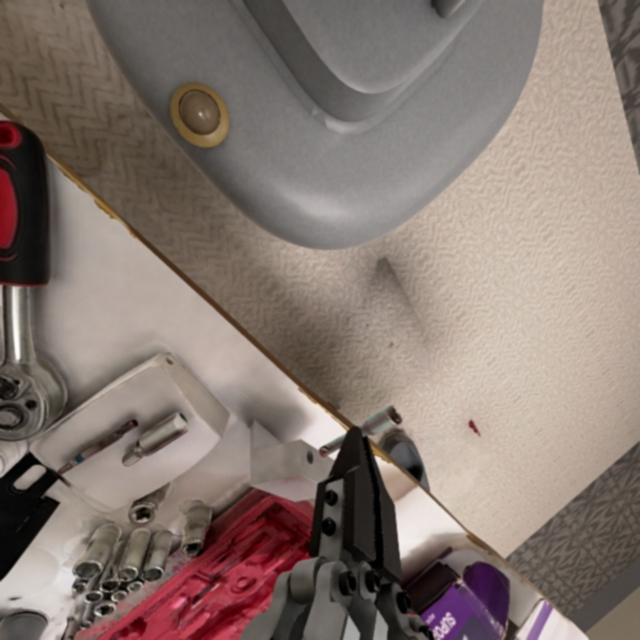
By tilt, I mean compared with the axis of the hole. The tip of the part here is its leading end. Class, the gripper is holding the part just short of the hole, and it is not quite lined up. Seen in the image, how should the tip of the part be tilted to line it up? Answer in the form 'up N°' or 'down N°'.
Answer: up 11.0°
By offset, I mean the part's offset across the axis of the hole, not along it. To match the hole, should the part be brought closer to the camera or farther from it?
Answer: Closer
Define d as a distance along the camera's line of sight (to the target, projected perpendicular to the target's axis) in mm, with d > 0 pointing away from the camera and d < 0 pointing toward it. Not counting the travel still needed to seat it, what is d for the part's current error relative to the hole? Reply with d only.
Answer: 3.6
